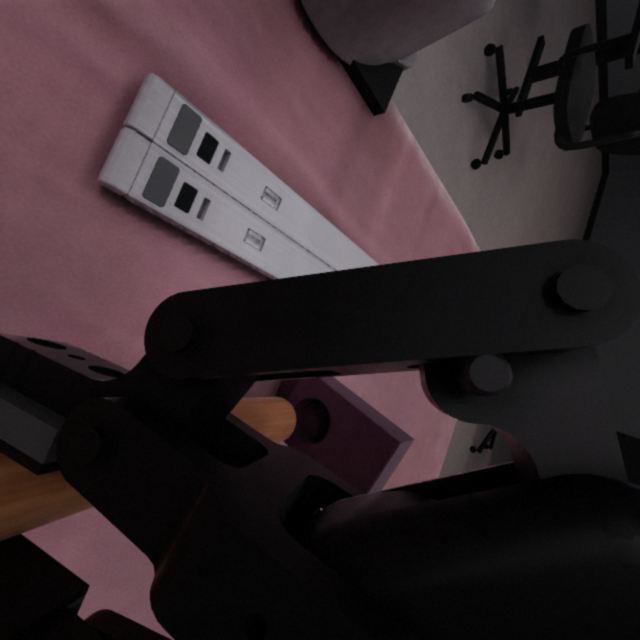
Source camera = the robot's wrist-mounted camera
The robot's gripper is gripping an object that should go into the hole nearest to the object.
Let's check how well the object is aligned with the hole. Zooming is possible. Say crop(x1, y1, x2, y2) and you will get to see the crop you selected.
crop(200, 330, 370, 500)
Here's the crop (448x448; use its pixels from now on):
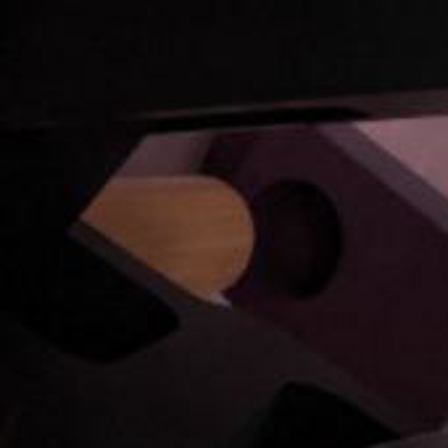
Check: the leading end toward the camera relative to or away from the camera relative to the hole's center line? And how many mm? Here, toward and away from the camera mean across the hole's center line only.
Away, 14.8 mm
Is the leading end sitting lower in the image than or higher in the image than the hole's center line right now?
Higher
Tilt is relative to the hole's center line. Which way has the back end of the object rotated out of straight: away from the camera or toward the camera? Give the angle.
Toward the camera, 11.9°
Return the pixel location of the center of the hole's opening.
[289, 239]
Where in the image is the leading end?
[201, 235]
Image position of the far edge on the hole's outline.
[239, 239]
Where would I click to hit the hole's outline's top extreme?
[290, 178]
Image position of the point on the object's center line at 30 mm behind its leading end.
[143, 243]
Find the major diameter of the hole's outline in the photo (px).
123 px
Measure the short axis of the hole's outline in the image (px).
102 px
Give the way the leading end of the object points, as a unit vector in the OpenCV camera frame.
[0.27, 0.22, 0.94]
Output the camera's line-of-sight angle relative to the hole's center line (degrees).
29.2 degrees
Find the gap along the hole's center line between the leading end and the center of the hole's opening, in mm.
15.8 mm
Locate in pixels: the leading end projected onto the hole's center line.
[255, 239]
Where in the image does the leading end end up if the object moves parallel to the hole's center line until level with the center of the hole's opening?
[237, 235]
